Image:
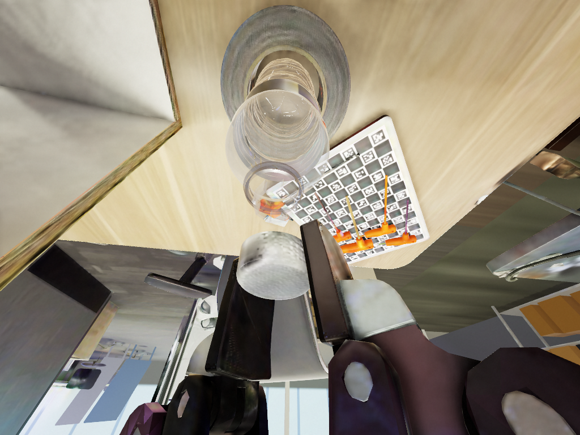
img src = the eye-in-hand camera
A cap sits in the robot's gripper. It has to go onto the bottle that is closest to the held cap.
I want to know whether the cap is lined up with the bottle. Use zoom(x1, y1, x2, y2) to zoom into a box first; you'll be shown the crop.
zoom(200, 150, 350, 300)
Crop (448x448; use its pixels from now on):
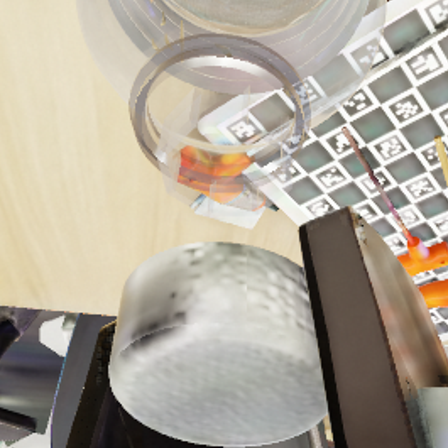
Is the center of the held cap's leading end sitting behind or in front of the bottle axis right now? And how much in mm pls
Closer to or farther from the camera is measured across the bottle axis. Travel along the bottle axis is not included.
Behind, 2.8 mm
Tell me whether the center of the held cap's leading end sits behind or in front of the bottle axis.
Behind
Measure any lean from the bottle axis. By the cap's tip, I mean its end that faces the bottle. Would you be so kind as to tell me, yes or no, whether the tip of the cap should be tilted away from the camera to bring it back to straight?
No
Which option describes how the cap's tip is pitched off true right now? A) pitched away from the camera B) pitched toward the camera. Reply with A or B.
A
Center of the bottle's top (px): (226, 171)
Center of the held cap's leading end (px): (226, 313)
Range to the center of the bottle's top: 8.5 cm
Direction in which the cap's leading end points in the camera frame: [0.01, -0.66, 0.75]
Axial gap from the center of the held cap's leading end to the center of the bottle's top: 23.4 mm
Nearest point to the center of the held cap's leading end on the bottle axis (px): (214, 300)
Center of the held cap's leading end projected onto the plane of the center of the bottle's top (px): (236, 185)
